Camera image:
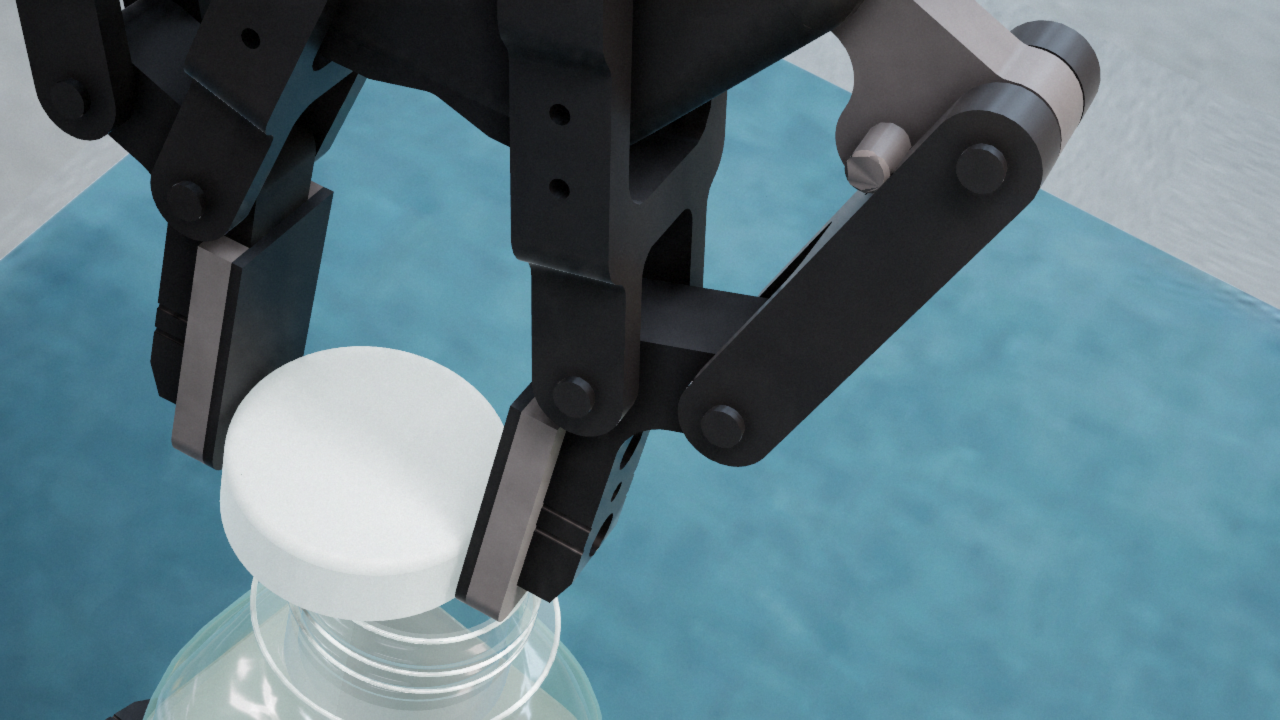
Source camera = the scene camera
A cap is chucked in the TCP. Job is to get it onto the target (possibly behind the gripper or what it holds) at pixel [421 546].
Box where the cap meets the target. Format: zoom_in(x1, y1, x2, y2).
zoom_in(0, 70, 650, 720)
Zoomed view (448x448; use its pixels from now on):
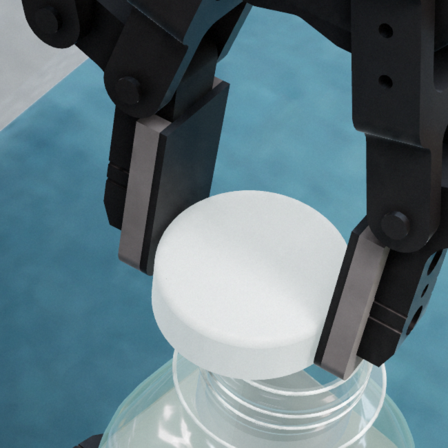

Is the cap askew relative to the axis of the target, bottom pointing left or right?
right

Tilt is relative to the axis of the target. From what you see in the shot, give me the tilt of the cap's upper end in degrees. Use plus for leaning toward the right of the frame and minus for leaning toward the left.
-2°

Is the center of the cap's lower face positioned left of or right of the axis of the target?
left

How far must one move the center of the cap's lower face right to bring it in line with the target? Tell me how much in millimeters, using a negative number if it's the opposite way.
8.9

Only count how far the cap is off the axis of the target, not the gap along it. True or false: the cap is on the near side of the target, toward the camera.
False

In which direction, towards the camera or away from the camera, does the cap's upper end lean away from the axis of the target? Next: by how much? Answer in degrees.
towards, 2°
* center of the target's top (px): (290, 328)
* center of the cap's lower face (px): (251, 298)
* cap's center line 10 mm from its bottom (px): (255, 267)
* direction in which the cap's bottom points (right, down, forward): [-0.18, 0.65, 0.74]
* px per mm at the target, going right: 5.0
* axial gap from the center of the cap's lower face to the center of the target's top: 1.7 mm
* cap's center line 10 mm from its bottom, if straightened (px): (257, 266)
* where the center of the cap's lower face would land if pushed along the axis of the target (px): (250, 303)
